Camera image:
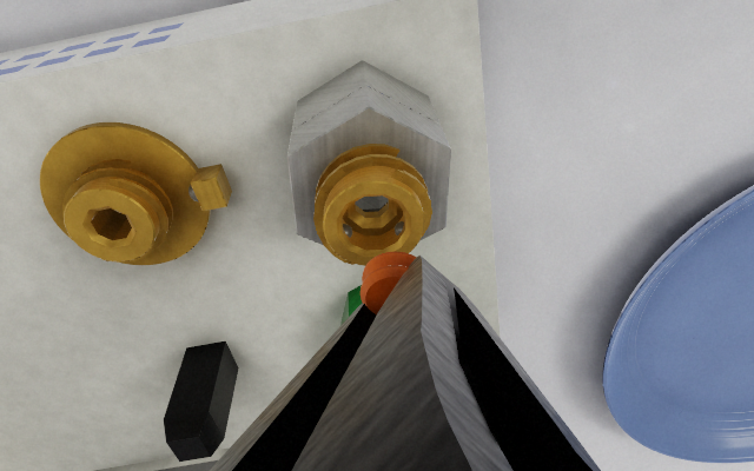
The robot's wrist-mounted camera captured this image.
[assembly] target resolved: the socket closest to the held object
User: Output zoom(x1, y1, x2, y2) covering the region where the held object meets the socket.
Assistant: zoom(320, 170, 490, 340)
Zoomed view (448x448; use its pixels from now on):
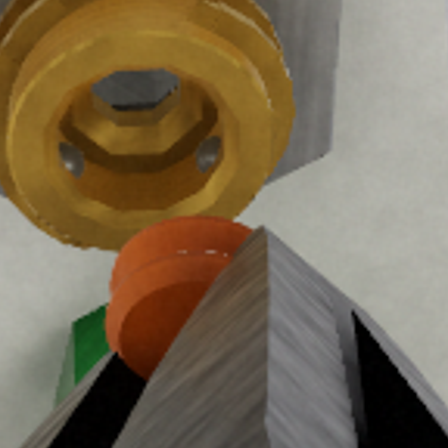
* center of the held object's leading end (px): (199, 274)
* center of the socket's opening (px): (141, 149)
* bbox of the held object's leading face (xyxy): [112, 203, 288, 341]
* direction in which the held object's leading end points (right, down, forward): [0.05, -0.56, 0.82]
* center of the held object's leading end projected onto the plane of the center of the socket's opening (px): (184, 173)
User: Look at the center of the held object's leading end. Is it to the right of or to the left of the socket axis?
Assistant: right
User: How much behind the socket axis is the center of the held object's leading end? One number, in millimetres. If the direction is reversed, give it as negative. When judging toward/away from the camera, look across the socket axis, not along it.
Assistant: 2.6
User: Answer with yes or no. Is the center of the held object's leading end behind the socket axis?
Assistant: yes
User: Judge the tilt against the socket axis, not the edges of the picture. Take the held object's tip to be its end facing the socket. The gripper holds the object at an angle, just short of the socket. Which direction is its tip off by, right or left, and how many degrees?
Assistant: Right, 7 degrees
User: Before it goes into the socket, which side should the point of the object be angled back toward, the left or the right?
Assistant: It should be angled back toward the left.
